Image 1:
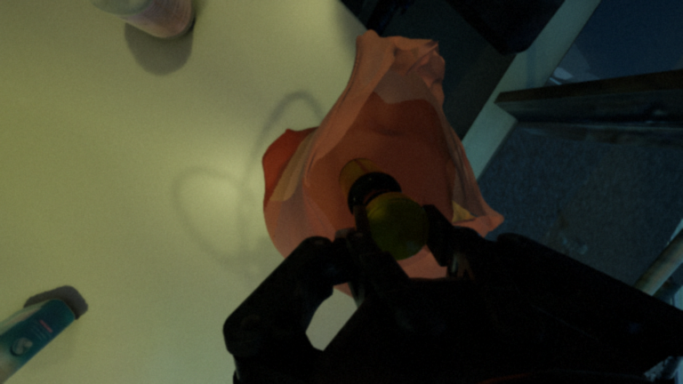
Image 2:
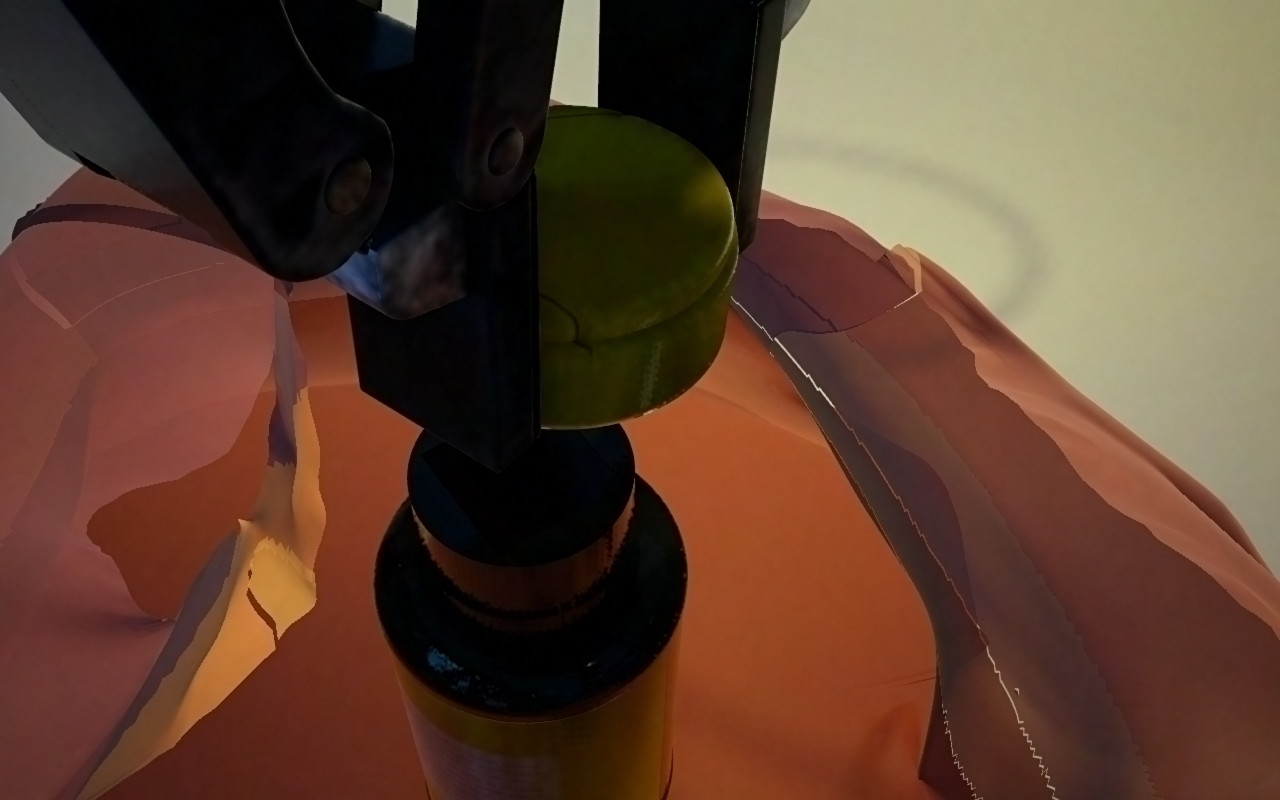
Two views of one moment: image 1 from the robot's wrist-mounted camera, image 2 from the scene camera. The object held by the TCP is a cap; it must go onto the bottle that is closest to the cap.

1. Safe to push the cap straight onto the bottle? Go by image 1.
Not yet. Tilt the cap's tail end 5° right and 2° up in the image, pivoting on its leading end. Move the cap 4 mm right and 6 mm down in the image. Then slide it straight on.
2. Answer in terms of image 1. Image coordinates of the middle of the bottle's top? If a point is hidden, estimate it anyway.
[383, 210]
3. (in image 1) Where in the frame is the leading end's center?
[392, 220]
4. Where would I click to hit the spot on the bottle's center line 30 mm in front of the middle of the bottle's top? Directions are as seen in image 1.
[395, 226]
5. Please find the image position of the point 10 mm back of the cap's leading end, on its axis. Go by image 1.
[395, 227]
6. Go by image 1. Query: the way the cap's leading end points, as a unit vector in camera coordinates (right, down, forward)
[-0.02, -0.33, 0.95]
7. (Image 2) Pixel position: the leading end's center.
[564, 309]
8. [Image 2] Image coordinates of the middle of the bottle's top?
[521, 469]
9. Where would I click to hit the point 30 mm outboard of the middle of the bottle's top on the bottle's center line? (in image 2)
[508, 331]
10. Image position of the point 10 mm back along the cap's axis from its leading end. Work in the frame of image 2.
[564, 246]
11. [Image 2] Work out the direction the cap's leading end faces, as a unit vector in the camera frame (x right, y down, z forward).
[-0.04, 0.69, 0.73]
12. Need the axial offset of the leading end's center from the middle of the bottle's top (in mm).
35
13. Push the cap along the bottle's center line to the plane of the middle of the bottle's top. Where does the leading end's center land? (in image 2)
[571, 472]
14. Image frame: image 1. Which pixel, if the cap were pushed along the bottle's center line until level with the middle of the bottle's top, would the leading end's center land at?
[379, 203]
